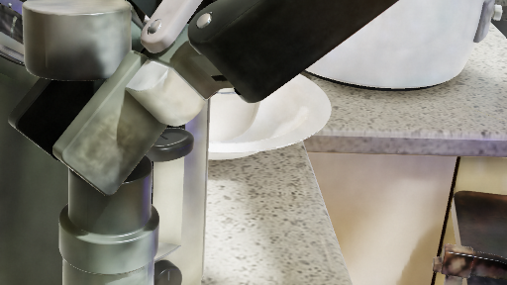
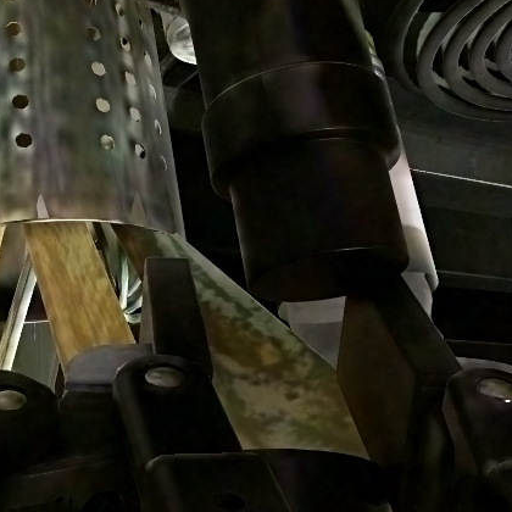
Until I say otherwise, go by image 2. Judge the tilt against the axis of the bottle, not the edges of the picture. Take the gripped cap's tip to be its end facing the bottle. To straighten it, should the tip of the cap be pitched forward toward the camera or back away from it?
The tip should be pitched forward toward the camera.
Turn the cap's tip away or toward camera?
toward
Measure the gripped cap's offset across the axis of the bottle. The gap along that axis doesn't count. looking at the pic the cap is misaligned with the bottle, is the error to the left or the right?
to the left
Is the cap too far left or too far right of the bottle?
left
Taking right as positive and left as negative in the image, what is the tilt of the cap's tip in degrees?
7°
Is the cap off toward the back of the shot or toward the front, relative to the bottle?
Toward the back
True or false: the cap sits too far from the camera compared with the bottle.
True
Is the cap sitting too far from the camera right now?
Yes
